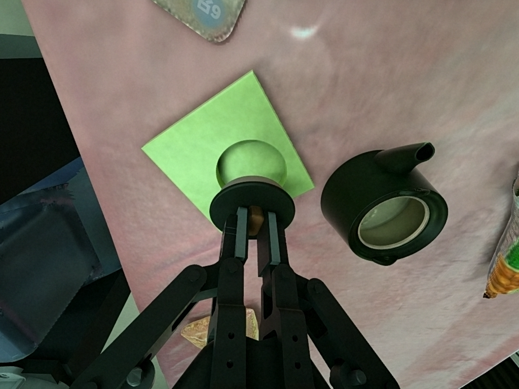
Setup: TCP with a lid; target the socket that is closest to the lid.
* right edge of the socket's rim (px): (287, 173)
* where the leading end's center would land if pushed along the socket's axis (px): (251, 179)
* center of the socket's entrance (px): (251, 174)
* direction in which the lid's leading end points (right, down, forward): [-0.03, -0.70, 0.72]
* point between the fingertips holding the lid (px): (253, 225)
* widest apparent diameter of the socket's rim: 71 px
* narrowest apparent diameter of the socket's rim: 63 px
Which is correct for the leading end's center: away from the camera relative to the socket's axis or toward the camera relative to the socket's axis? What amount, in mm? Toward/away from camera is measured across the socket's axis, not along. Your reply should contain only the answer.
away, 4.9 mm
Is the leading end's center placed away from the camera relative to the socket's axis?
yes
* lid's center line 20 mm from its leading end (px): (252, 222)
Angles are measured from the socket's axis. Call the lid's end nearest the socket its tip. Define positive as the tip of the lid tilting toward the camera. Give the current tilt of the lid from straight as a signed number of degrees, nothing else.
12
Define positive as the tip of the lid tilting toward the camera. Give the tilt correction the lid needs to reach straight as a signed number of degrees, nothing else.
-12
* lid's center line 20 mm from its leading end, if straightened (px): (252, 218)
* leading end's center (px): (252, 201)
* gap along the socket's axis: 35.1 mm
